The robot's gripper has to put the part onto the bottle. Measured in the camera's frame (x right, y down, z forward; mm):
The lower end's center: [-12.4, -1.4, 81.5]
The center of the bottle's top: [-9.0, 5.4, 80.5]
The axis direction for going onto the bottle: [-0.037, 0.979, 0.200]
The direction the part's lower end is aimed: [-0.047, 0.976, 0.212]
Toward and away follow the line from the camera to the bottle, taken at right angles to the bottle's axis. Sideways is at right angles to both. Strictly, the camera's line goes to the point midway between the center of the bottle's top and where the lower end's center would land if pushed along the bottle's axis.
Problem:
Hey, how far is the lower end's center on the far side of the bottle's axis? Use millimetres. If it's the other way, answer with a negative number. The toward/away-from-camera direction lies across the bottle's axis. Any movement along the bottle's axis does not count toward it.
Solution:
3
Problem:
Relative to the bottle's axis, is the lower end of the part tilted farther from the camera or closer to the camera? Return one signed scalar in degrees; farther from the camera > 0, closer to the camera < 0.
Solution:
0.8
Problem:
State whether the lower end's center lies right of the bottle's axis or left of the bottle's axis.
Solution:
Left
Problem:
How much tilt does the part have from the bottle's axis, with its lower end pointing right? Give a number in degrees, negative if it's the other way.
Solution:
-0.5
